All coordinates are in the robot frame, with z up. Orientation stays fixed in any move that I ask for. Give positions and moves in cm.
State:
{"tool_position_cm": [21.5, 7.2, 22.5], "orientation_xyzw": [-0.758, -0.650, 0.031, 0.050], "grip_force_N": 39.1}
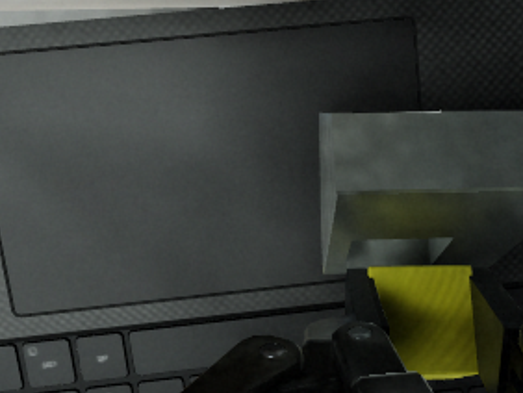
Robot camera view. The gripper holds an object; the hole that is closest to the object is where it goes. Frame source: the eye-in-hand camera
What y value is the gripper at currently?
7.2 cm
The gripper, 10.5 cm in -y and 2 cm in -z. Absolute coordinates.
[21.5, -3.3, 20.5]
